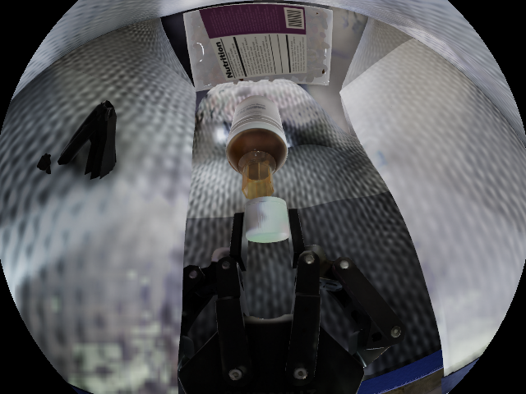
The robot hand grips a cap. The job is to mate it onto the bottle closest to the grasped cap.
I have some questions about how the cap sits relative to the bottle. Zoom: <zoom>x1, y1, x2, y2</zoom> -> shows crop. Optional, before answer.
<zoom>200, 150, 320, 270</zoom>
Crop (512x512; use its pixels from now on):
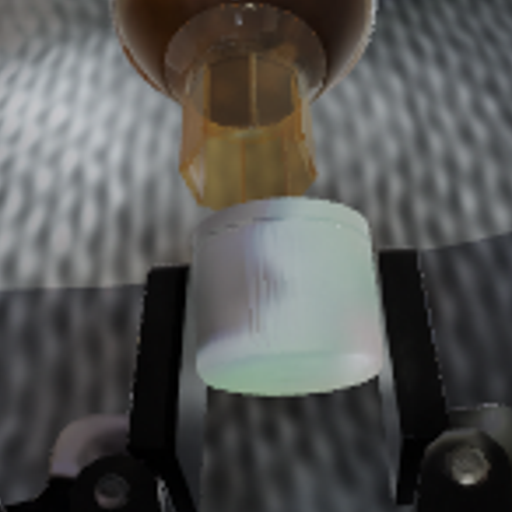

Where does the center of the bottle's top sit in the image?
[248, 173]

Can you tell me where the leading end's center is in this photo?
[280, 235]

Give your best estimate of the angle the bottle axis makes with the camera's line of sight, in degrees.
45

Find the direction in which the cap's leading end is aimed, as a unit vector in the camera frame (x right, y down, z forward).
[-0.03, -0.90, 0.43]

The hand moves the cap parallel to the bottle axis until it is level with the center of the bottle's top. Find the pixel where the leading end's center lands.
[277, 166]

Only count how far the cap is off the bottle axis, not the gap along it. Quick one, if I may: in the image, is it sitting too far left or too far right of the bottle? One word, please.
right

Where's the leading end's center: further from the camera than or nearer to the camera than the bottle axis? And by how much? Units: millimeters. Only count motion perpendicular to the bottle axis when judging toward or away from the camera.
2 mm nearer

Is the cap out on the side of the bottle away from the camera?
No

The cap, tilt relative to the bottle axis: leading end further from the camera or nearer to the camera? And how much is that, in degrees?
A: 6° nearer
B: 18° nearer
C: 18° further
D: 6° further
B
